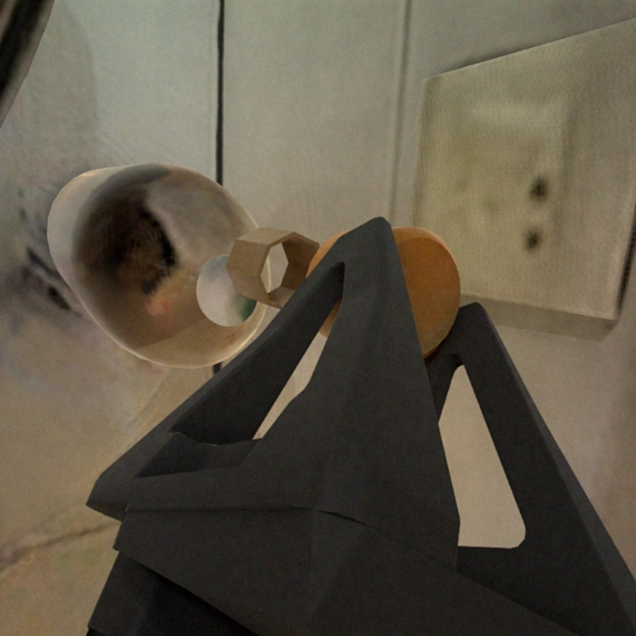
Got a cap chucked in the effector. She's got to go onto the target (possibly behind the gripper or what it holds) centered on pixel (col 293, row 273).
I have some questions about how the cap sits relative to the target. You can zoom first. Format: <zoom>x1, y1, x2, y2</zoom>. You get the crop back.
<zoom>250, 210, 490, 450</zoom>
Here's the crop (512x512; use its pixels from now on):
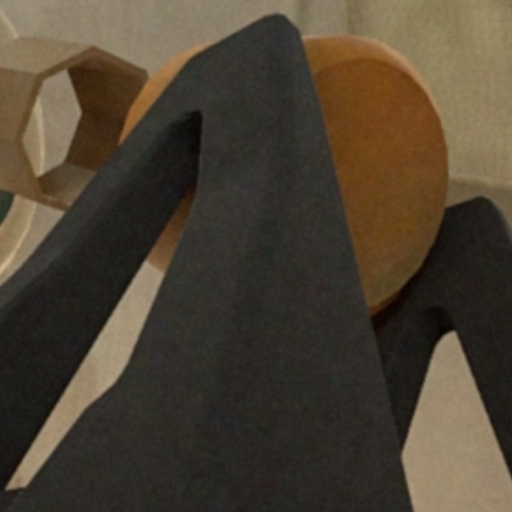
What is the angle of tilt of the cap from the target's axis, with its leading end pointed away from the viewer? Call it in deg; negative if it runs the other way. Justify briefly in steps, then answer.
If it were straight, the cap would be seen about 39° from end-on
It's seen about 35° from end-on
Its rear end leans 39 - 35 = 4° toward the viewer, so its leading end points away from the viewer
=> 4
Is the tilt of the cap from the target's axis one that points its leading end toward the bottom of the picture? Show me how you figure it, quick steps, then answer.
Leading end at (223, 167)
20 mm back along its center line: (316, 186)
If it were straight, that would be at (325, 193)
The difference has a component of 5.1 px toward the top of the picture
At about 8.38 px/mm, that's 5.1 / 8.38 = 0.6 mm
Its rear end leans asin(0.6 / 20) = 2° that way, so its leading end points toward the bottom of the picture
=> yes
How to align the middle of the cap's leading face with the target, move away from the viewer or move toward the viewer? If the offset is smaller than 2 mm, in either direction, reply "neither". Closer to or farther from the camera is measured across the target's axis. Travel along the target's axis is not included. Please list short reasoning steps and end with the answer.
Leading end at (223, 167), target at (92, 134)
Gap along the axis ≈ 34.4 mm
Pushed straight on, it lands at (94, 133)
Its miss has a component of 1.4 px away from the viewer
Scale that way ≈ 5.25 px/mm
Offset = 1.4 / 5.25 = 0.3 mm
=> neither
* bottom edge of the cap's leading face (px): (193, 289)
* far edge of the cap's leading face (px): (318, 191)
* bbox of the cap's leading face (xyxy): [115, 40, 320, 289]
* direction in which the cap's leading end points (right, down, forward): [-0.49, -0.16, 0.85]
